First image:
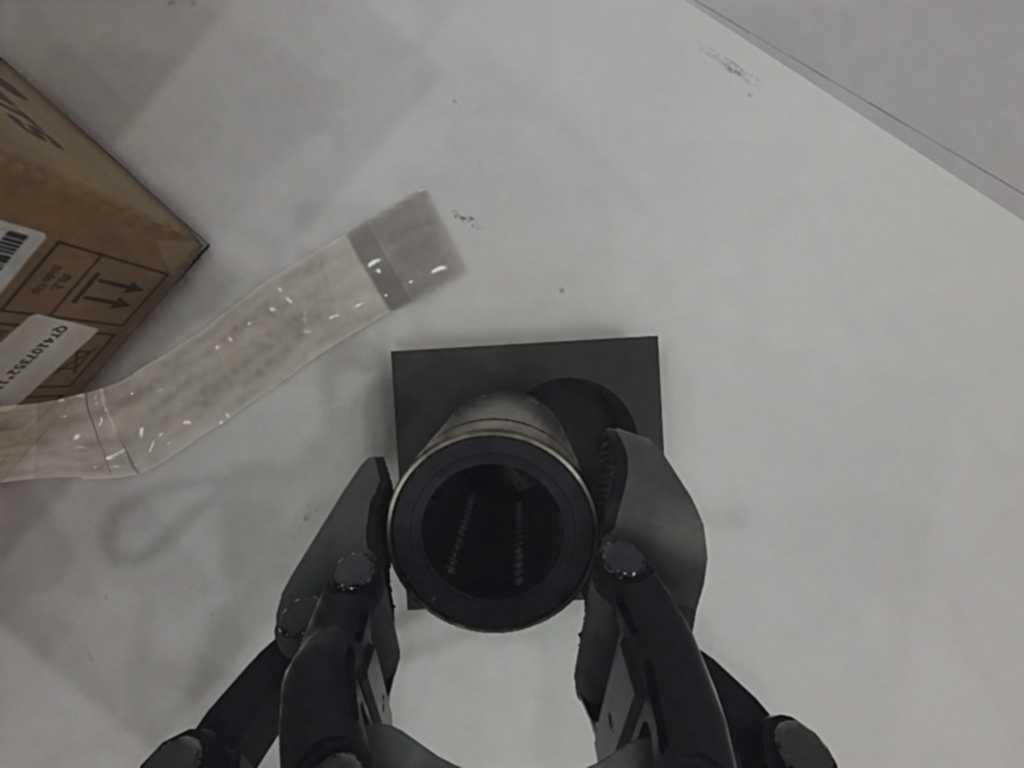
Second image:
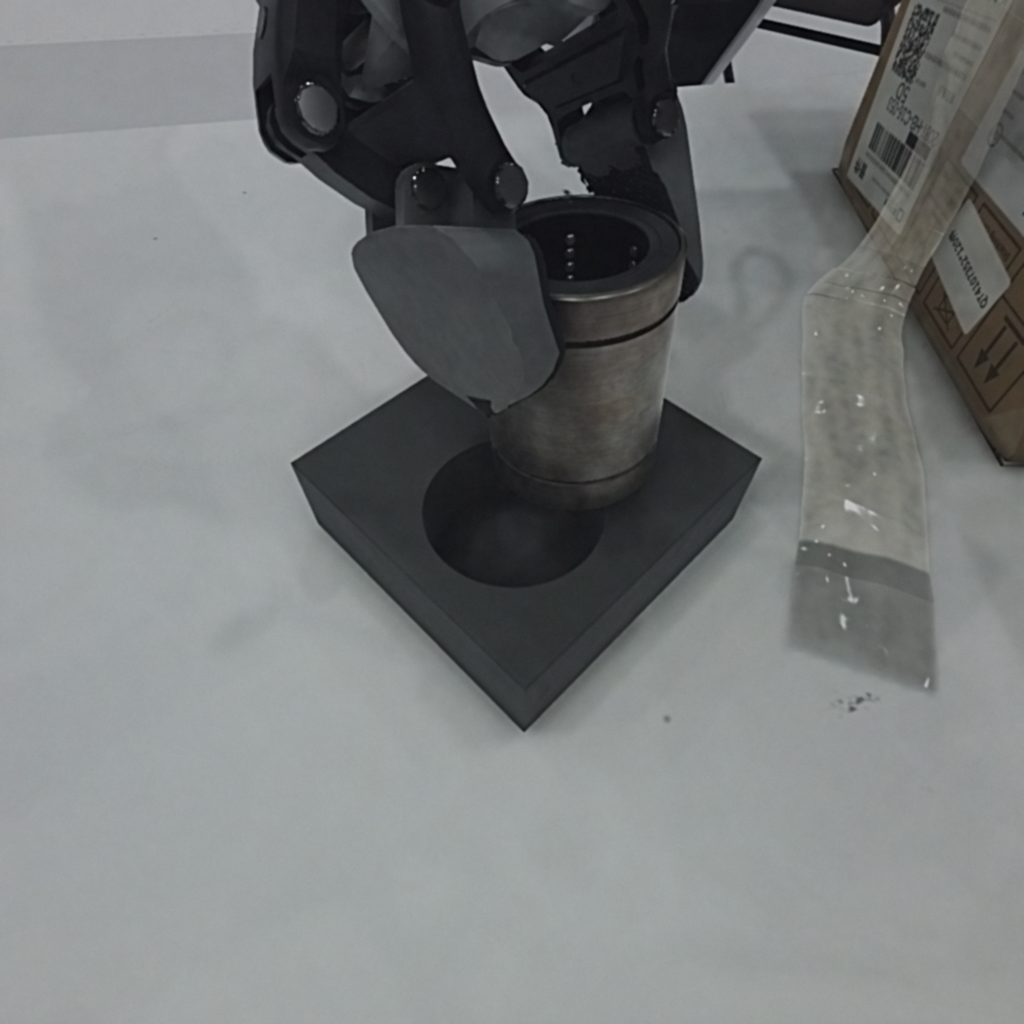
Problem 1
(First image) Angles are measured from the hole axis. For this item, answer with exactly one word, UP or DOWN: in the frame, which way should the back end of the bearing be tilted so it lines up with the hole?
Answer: UP
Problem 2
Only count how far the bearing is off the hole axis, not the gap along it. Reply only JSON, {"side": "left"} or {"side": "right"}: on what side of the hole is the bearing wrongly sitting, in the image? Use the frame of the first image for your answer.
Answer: {"side": "left"}
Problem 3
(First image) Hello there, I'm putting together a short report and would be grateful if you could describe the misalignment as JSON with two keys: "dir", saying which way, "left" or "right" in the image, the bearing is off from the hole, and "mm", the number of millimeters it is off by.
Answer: {"dir": "left", "mm": 27}
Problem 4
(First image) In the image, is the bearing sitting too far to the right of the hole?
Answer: No
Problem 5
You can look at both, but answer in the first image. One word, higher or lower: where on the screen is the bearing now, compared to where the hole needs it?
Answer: lower
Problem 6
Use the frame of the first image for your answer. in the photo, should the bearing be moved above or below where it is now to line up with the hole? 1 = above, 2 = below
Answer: 1
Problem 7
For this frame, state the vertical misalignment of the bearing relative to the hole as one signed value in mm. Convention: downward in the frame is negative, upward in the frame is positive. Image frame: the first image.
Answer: -2 mm
